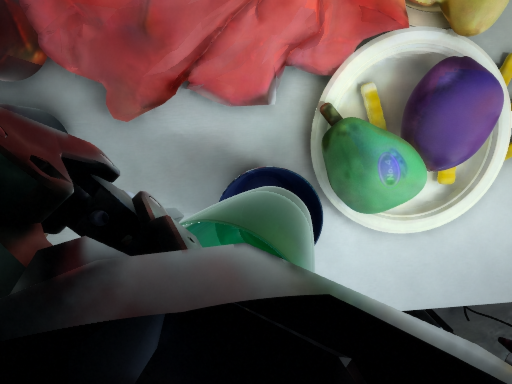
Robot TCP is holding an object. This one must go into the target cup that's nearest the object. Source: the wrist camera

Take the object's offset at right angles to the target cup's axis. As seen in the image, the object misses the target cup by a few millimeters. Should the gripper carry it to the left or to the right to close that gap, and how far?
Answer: To the left, 2.7 mm

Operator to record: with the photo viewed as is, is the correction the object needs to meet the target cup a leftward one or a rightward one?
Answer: Leftward
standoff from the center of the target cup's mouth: 16.6 mm

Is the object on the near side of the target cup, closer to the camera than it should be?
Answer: Yes

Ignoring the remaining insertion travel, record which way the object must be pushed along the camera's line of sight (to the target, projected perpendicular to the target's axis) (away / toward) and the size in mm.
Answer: Away, 4.0 mm
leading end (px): (273, 221)
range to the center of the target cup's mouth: 22.7 cm
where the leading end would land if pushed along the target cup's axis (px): (271, 214)
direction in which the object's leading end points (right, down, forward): [0.31, -0.36, 0.88]

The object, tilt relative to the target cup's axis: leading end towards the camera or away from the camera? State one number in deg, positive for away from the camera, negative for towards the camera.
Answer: -5
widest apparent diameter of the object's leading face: 77 px
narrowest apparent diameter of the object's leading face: 66 px

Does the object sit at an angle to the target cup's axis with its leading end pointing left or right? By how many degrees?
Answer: right, 22°
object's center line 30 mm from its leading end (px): (260, 243)
